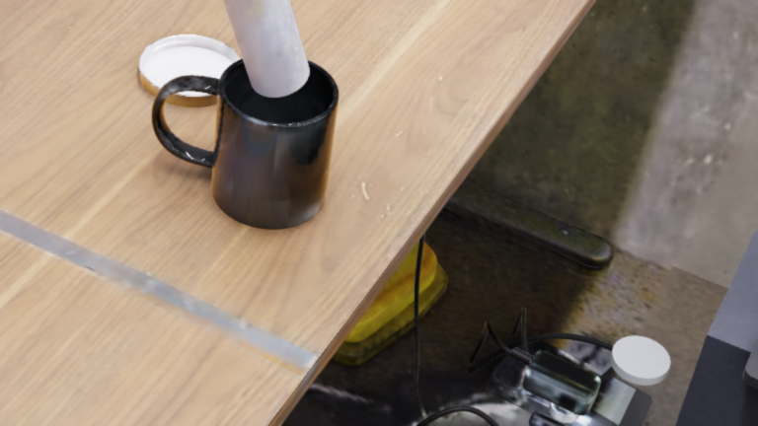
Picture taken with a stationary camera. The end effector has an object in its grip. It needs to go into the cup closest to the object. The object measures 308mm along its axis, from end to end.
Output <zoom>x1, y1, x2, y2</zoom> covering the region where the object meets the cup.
<zoom>190, 0, 420, 230</zoom>
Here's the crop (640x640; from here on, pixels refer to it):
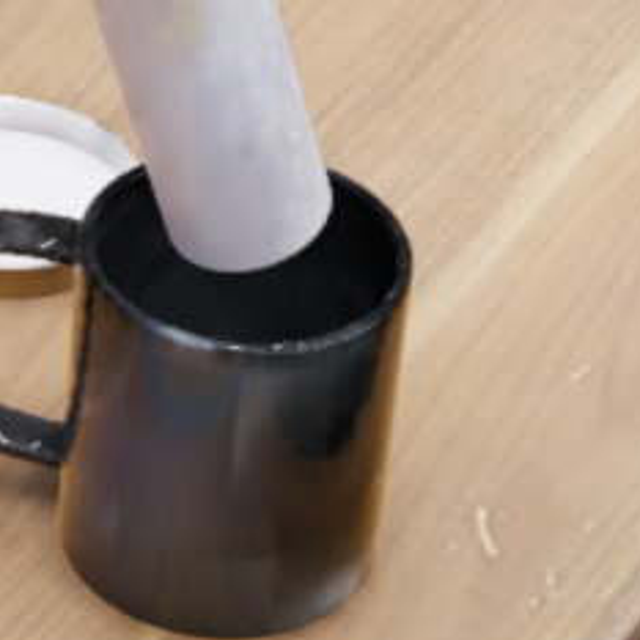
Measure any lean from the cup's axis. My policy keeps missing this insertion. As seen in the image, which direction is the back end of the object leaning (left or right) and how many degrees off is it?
Left, 17 degrees
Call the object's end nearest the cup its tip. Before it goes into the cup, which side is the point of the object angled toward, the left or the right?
It's angled toward the right.
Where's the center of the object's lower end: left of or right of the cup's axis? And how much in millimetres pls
right, 0.2 mm
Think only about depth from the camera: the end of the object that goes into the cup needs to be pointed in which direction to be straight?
Toward the camera
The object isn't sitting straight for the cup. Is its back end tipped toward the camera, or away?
Toward
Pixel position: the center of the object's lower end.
x=250, y=213
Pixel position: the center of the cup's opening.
x=246, y=245
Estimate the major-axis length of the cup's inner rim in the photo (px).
312 px
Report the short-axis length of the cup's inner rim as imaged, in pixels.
187 px
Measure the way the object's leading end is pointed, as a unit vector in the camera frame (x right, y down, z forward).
[0.17, 0.65, 0.74]
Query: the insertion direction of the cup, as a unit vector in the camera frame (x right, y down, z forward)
[-0.12, 0.75, 0.65]
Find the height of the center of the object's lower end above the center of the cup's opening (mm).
10.8 mm
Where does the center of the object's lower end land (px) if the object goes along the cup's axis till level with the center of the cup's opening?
x=247, y=245
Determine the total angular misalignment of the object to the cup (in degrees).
19 degrees
